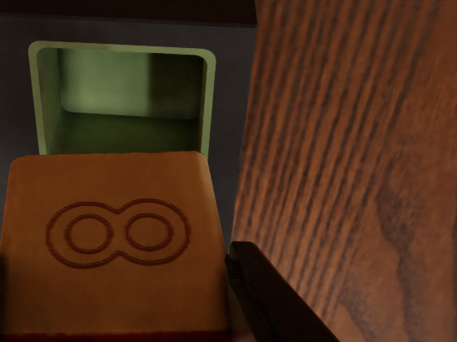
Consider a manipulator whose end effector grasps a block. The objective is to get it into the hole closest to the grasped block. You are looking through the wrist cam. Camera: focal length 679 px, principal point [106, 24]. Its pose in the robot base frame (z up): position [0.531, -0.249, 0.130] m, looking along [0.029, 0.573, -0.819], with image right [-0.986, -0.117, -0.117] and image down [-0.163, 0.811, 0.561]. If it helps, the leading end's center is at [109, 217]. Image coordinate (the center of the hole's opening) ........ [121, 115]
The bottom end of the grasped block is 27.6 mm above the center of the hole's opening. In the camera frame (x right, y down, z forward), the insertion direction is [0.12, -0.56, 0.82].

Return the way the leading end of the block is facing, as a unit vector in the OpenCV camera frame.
[-0.02, -0.55, 0.83]

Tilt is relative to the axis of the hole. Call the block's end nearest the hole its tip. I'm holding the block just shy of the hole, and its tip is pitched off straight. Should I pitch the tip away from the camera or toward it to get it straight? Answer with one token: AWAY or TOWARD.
TOWARD

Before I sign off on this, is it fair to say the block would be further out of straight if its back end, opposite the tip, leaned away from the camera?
No

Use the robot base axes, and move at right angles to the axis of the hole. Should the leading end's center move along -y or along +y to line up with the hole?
+y

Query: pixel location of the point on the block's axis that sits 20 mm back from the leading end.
[113, 330]

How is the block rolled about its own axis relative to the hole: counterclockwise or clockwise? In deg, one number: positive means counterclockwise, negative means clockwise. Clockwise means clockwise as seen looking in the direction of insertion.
-1

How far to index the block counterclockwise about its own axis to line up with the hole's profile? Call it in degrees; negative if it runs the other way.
+1

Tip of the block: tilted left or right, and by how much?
Left by 8°

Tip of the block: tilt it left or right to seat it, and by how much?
Right by 8°

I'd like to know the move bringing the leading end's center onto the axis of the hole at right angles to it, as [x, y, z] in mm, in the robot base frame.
[0.5, 2.7, 0.0]

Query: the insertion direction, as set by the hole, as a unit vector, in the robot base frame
[0.00, 0.00, -1.00]

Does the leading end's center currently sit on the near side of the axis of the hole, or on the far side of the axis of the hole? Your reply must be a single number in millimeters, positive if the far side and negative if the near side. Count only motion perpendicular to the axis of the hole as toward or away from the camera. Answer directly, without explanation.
-2.7

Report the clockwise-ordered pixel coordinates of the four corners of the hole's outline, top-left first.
[35, 46], [208, 55], [198, 178], [47, 167]

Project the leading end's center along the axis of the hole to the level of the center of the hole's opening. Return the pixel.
[125, 106]

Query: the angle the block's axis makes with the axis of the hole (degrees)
8°
